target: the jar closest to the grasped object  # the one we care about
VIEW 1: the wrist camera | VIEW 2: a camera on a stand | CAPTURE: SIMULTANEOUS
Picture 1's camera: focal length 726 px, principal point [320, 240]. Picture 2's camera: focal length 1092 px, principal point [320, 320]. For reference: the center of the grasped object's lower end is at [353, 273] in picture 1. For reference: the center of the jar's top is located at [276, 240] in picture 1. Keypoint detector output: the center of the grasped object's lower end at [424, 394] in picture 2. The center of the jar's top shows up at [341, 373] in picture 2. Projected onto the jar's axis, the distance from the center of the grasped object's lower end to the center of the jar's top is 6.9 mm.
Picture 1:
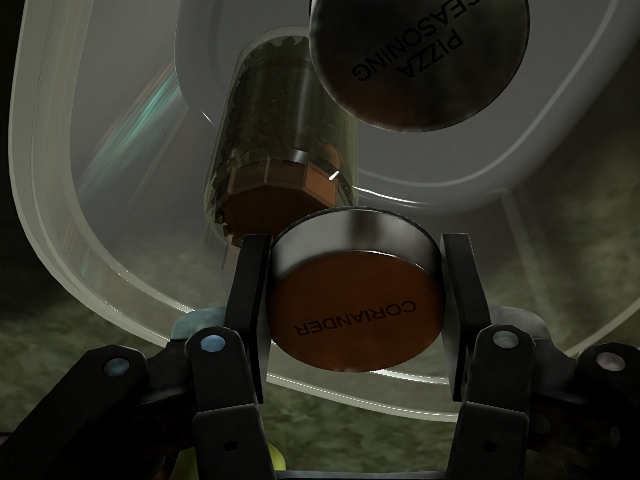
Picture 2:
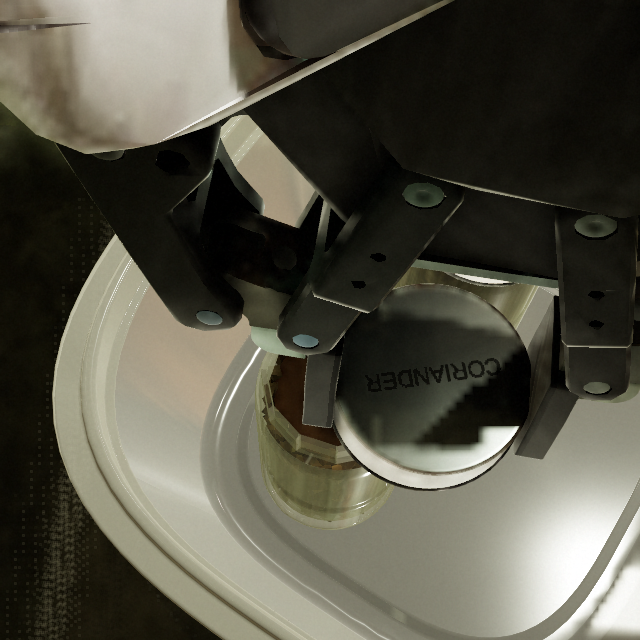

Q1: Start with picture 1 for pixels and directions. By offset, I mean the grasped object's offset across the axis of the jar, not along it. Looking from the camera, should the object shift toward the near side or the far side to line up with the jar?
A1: Near side

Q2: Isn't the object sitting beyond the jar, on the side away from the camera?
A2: Yes

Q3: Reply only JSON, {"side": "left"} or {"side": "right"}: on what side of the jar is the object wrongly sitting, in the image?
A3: {"side": "right"}

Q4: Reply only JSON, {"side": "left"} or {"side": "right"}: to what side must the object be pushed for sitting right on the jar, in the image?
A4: {"side": "left"}

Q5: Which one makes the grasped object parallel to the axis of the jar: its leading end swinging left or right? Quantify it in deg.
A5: 0.7° right

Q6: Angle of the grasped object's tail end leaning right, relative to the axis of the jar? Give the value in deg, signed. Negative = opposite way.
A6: 0.7
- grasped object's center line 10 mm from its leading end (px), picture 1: [353, 303]
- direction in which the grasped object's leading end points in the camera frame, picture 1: [0.02, -0.67, 0.74]
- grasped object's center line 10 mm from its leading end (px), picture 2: [430, 381]
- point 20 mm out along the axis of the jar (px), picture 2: [345, 343]
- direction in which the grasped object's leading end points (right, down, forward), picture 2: [-0.03, 0.36, 0.93]
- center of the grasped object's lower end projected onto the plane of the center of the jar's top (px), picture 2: [420, 404]
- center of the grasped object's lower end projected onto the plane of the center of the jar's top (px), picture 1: [353, 254]
